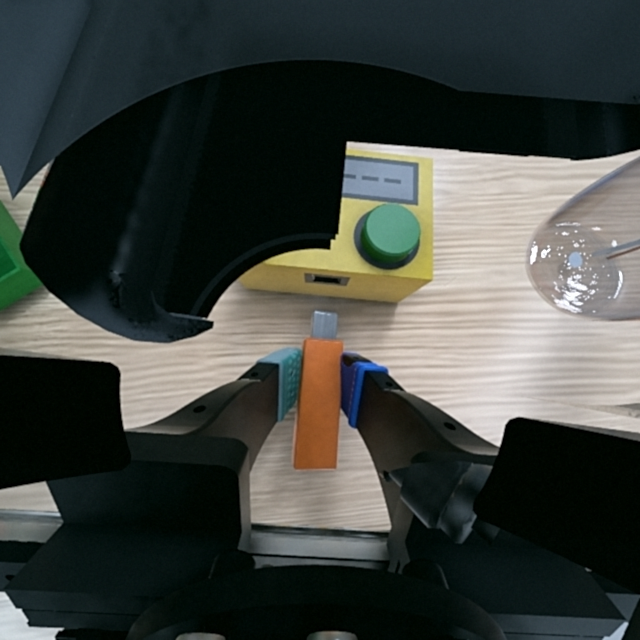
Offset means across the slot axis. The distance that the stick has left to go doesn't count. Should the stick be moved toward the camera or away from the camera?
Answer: away from the camera

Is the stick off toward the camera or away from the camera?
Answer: toward the camera

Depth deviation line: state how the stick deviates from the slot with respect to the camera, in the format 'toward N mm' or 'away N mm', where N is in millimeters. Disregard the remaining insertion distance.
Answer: toward 4.5 mm
